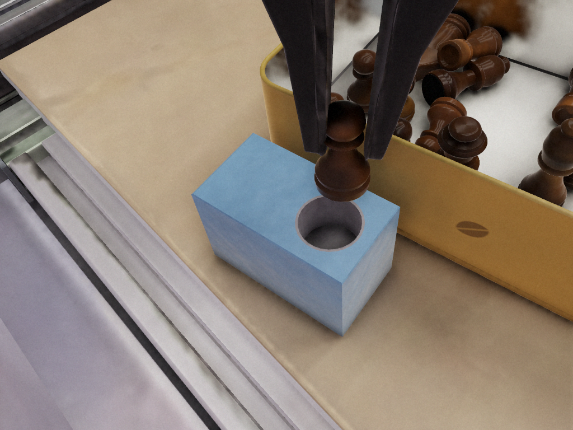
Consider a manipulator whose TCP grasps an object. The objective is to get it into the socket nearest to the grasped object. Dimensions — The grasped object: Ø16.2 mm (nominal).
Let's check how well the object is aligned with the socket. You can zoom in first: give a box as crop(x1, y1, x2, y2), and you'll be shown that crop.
crop(230, 30, 490, 290)
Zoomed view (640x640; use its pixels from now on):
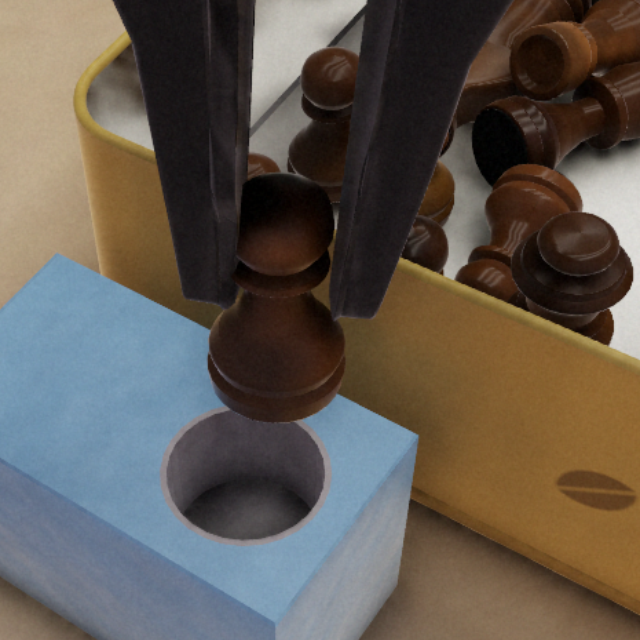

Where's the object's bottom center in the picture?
(275, 379)

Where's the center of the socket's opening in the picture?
(245, 472)

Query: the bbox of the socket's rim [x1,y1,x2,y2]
[166, 408, 324, 539]

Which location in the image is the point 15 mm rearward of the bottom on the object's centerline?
(277, 284)

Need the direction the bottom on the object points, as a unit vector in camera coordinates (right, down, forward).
[0.06, 0.66, 0.75]

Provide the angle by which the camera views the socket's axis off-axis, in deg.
34

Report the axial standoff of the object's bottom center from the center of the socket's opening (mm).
17.5

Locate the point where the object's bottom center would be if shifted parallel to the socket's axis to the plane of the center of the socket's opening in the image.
(276, 462)

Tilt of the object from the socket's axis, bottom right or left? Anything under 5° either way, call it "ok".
ok

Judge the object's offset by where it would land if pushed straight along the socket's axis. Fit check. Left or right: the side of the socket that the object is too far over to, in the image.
Right

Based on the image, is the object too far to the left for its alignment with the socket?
No

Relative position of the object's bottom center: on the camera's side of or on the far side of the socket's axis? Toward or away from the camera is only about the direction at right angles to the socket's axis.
Far side

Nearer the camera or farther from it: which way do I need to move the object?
Nearer the camera.

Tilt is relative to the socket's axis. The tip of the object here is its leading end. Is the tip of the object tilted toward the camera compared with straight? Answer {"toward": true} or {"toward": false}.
{"toward": true}

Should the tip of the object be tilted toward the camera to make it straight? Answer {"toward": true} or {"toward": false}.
{"toward": false}
